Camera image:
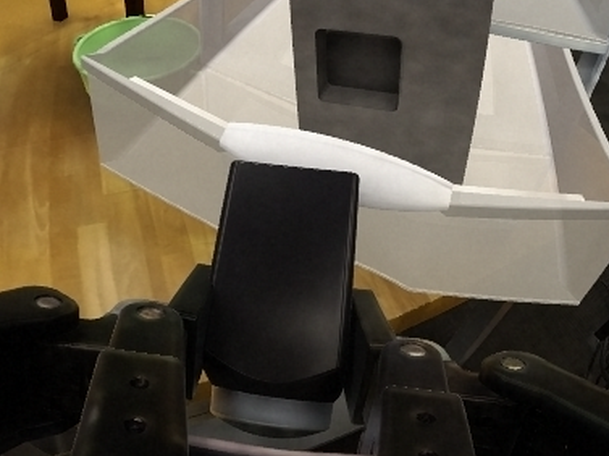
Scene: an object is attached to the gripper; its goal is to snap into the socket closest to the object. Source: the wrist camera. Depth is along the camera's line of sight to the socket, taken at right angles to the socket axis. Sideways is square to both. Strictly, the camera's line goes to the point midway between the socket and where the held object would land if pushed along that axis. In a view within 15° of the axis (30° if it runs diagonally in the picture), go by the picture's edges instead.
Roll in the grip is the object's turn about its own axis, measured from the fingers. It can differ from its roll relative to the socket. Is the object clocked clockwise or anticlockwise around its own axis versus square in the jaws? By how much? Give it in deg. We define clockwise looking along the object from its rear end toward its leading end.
8 degrees anticlockwise

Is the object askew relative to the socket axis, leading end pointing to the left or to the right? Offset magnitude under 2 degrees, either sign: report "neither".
left

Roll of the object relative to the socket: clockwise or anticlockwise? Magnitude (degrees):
6 degrees clockwise

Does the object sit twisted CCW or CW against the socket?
It sits twisted 6° CW.

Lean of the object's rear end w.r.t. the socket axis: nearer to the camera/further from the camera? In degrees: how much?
17 degrees further

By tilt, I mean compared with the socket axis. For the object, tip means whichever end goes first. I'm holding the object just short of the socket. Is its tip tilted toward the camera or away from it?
Toward the camera.
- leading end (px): (297, 192)
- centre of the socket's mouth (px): (357, 71)
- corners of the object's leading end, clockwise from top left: (229, 157), (360, 171), (353, 218), (247, 207)
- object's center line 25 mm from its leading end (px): (285, 272)
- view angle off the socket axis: 32 degrees
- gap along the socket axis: 7.42 cm
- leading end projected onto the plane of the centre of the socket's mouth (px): (357, 71)
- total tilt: 24 degrees
